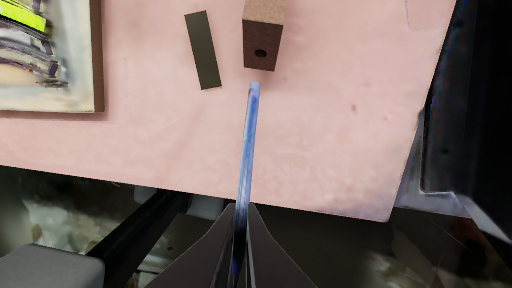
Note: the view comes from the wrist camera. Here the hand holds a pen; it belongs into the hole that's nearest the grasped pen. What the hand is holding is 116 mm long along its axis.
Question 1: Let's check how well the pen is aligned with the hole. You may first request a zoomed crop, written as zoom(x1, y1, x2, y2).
zoom(200, 20, 320, 140)
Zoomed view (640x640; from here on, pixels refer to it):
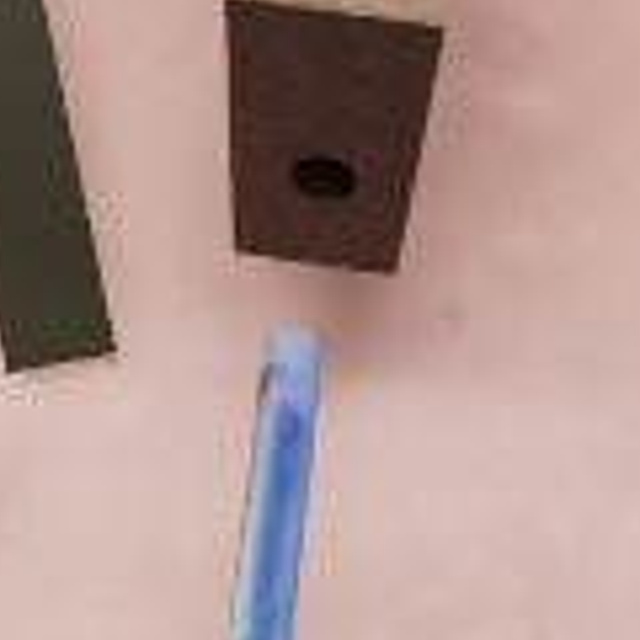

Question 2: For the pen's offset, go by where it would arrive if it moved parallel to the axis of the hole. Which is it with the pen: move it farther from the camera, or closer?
Move it closer to the camera, 3.1 mm.

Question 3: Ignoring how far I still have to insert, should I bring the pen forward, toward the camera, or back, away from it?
I should bring it forward.

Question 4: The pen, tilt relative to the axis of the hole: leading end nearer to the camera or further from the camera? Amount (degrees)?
4° further

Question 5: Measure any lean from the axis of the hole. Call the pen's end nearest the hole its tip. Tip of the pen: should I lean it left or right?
Right.

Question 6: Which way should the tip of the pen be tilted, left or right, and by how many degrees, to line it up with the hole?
Right, 3 degrees

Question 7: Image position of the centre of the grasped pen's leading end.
(292, 346)

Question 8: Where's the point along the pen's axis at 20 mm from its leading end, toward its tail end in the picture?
(278, 488)

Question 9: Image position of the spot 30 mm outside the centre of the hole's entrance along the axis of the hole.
(289, 388)

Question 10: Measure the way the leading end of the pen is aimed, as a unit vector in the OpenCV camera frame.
[0.08, -0.94, 0.34]

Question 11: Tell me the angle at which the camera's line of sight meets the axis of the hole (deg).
52

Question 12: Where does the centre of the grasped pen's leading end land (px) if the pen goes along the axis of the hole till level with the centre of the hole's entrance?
(317, 194)

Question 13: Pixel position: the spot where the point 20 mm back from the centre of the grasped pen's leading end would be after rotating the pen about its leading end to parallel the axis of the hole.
(269, 492)

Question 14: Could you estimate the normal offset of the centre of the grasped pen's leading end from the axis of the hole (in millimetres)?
3.1
